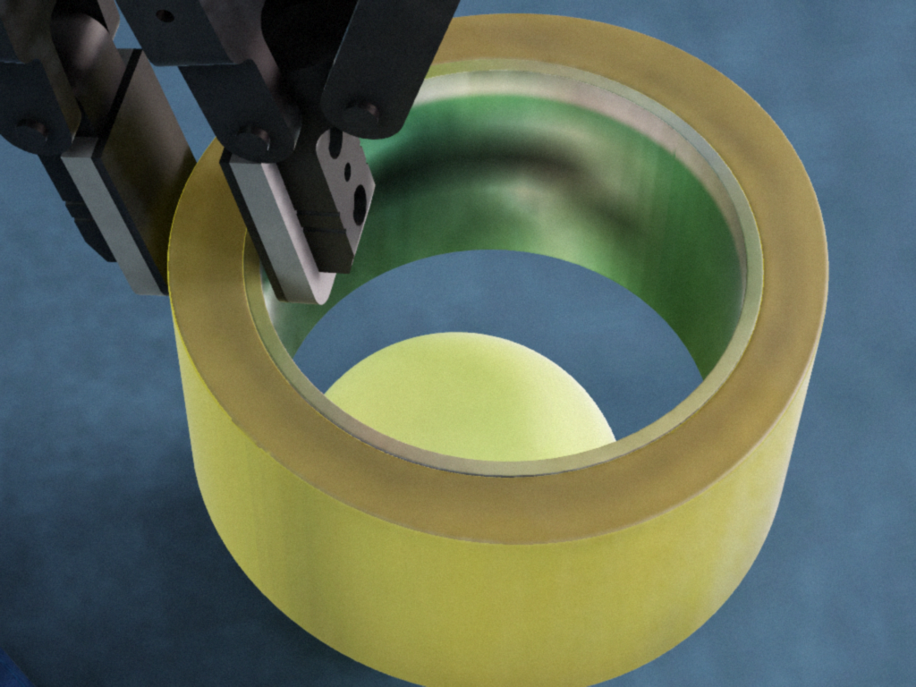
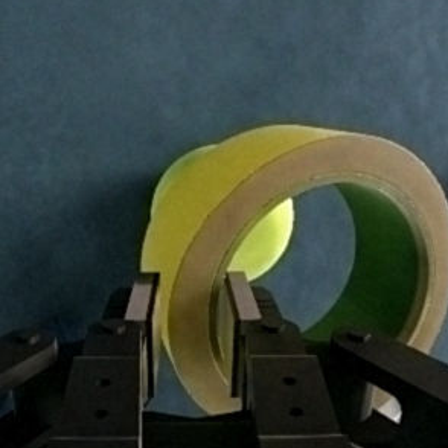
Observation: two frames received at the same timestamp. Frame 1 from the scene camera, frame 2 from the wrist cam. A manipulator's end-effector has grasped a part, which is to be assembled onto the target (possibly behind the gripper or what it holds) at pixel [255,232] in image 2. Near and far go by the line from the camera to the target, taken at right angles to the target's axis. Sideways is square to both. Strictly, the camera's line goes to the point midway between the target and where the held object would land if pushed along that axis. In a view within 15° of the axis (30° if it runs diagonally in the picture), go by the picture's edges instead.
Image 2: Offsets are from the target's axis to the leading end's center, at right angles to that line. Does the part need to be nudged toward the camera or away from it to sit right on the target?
Toward it
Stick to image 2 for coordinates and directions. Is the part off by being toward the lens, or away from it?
Away from the lens, 5 mm.
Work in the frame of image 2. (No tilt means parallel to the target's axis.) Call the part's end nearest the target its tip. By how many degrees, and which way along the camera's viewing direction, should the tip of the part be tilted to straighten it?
7° toward the camera
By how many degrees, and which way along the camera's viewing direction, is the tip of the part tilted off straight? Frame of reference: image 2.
7° away from the camera
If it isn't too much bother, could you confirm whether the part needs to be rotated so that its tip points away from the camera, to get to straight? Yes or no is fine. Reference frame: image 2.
No
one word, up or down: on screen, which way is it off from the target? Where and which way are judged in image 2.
down
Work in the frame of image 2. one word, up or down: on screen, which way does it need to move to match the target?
up
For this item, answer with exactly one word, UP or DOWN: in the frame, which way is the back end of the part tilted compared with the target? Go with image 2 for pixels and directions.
DOWN
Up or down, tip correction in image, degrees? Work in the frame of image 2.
Down 4°
